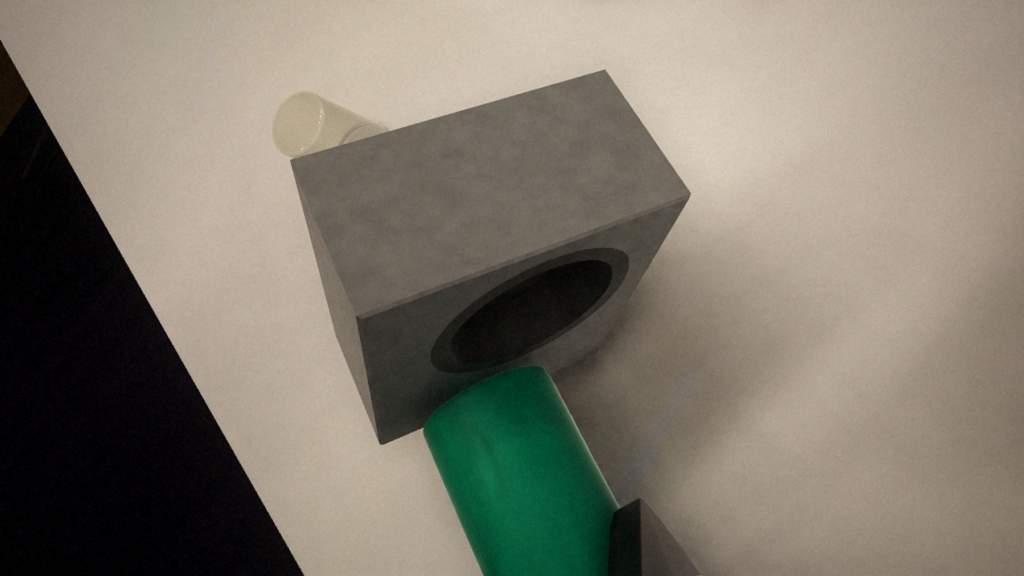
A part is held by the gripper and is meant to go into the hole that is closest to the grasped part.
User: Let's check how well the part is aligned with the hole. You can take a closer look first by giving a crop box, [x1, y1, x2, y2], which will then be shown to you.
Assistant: [330, 116, 790, 576]
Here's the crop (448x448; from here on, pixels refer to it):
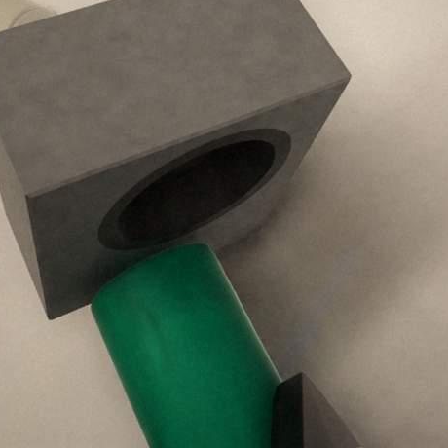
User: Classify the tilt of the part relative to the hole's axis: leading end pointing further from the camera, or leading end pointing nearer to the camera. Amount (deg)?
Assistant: 1 degree further
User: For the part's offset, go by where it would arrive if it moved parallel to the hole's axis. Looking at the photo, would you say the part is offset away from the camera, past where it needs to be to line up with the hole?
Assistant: Yes
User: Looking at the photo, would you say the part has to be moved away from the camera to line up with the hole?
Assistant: No
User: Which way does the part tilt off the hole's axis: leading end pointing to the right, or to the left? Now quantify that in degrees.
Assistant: 0 degrees
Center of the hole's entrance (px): (197, 194)
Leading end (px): (151, 277)
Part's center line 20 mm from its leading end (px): (190, 357)
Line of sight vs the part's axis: 74 degrees
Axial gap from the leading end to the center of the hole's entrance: 6 mm
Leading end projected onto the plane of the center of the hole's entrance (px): (141, 256)
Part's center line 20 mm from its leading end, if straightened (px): (190, 358)
